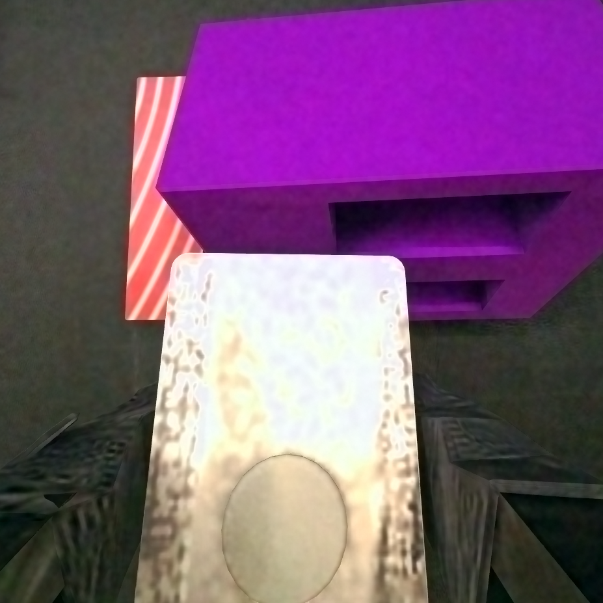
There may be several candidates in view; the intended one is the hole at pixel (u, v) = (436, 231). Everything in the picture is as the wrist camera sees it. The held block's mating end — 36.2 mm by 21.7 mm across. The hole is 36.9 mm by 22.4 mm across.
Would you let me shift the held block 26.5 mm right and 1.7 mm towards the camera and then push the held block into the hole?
Not yet. Swing the held block's rear end 15 degrees towards the camera, pivoting on its leading end. Roll it 10 degrees counterclockwise, as seen from its rear end. Then make that move, and guide it straight in.
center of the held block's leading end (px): (290, 264)
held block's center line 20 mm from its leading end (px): (287, 385)
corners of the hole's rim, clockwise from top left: (327, 202), (571, 191), (524, 254), (336, 260)
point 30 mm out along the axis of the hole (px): (471, 426)
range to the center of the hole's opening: 7.6 cm
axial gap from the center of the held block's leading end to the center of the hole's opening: 4.4 mm
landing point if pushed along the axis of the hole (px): (291, 242)
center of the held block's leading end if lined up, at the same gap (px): (440, 253)
